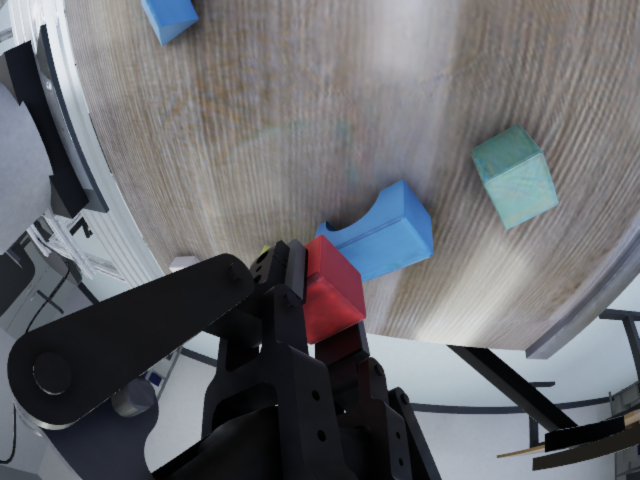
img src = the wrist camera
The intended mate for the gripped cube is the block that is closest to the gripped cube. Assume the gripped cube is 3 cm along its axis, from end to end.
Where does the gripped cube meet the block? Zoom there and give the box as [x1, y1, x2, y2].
[190, 130, 490, 430]
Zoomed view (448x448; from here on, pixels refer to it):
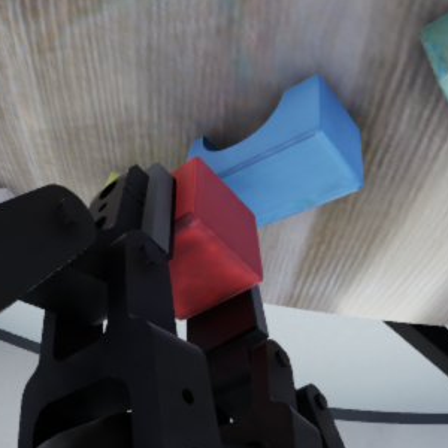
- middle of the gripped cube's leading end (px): x=190, y=208
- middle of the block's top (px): x=265, y=194
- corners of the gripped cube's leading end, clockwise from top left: x=125, y=202, x=195, y=150, x=255, y=213, x=186, y=256
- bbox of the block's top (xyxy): [173, 128, 365, 241]
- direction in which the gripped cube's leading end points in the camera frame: [0.04, -0.51, 0.86]
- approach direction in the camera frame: [0.22, -0.69, 0.69]
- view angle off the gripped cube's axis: 37 deg
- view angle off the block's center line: 48 deg
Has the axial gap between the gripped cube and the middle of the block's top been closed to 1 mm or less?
no
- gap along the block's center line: 14.2 mm
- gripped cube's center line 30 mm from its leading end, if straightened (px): x=166, y=291
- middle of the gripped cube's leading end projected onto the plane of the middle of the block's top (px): x=200, y=176
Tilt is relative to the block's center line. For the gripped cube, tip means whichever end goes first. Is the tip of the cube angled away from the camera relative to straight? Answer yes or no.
yes
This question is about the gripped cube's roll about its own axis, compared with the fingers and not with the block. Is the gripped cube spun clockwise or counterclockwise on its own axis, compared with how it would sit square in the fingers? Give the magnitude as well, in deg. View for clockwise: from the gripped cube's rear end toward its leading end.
0 deg
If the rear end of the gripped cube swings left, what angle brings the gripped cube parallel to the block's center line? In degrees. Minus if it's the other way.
9
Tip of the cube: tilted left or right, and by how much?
Left by 9°
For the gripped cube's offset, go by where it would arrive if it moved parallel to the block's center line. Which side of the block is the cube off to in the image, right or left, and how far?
Left, 22.7 mm
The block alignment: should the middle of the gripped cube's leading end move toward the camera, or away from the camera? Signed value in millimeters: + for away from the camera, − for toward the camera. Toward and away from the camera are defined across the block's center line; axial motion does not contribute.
1.9
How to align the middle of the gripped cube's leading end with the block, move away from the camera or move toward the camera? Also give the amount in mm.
away, 1.9 mm
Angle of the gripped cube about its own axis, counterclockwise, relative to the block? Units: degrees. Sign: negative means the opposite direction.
-1
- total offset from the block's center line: 22.7 mm
